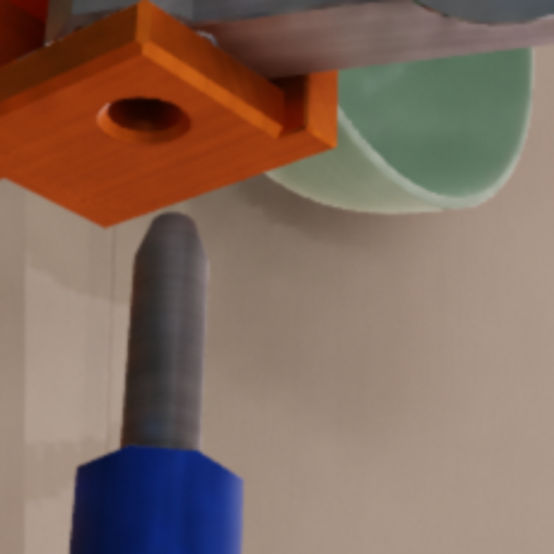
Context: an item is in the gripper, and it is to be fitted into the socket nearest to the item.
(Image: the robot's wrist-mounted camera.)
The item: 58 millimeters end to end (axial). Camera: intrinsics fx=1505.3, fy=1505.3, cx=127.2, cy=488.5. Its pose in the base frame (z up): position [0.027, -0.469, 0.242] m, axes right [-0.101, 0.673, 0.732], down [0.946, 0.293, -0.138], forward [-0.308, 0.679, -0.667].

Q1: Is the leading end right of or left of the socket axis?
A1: right
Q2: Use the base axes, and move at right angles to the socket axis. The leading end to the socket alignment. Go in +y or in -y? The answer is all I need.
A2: +y
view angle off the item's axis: 51°
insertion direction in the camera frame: [0.06, -0.97, 0.24]
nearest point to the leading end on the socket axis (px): x=136, y=248
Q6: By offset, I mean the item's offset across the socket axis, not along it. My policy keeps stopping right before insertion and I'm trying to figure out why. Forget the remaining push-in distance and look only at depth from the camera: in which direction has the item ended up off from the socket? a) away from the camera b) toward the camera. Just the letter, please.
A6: b
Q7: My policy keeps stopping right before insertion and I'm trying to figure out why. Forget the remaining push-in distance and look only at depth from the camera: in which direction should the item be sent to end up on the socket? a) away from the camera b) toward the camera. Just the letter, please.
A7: a
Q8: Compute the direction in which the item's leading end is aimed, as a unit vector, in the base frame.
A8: [-0.98, 0.11, -0.16]
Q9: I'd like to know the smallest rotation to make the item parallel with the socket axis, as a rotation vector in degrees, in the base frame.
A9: [-1, 10, 11]
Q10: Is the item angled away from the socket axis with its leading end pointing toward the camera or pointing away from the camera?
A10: away
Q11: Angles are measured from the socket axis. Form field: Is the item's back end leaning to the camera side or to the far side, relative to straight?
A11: The back end leans 15° to the camera side.
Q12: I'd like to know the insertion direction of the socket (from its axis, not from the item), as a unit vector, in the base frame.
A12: [-1.00, -0.08, 0.02]
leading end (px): x=173, y=224
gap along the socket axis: 11.9 mm
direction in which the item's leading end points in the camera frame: [0.06, -0.87, 0.48]
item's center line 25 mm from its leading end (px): x=157, y=494
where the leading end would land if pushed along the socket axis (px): x=180, y=91
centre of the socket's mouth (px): x=144, y=120
